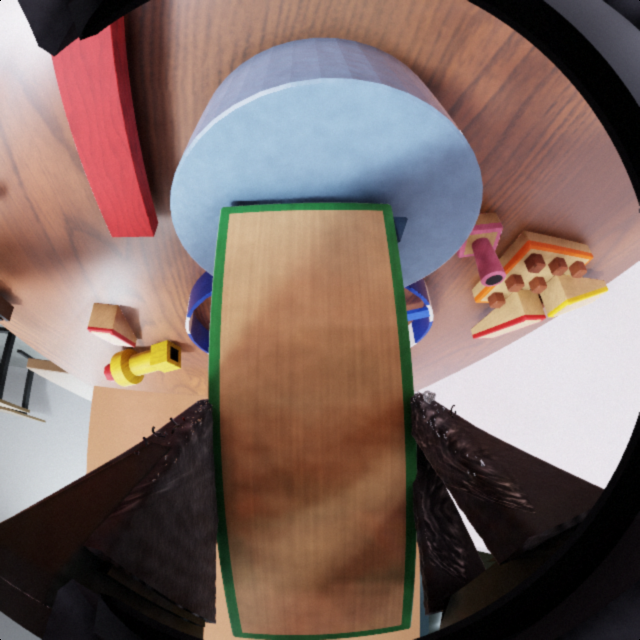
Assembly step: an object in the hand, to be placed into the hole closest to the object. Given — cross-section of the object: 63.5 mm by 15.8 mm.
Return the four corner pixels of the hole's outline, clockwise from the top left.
(249, 220), (408, 217), (399, 243), (256, 247)

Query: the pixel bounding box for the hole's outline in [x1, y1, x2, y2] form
[249, 217, 408, 247]

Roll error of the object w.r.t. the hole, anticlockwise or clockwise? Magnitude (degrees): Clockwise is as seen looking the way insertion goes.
clockwise, 1.1°

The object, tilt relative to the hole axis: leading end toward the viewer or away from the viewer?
toward

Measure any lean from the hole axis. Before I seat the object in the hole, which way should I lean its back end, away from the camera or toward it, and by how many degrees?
Toward the camera, by 10.8 degrees.

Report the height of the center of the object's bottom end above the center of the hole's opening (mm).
3 mm

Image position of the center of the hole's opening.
(329, 230)

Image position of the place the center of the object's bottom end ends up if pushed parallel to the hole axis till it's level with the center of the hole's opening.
(305, 208)

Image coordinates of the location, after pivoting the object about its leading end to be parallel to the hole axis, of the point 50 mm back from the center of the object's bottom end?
(310, 334)

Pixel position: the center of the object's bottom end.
(306, 213)

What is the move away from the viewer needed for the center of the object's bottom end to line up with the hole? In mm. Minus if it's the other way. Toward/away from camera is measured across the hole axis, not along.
14

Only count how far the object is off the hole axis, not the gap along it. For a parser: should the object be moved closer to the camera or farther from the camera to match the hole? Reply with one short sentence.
It should be moved farther from the camera.

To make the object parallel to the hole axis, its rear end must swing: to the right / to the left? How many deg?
right, 1.0°
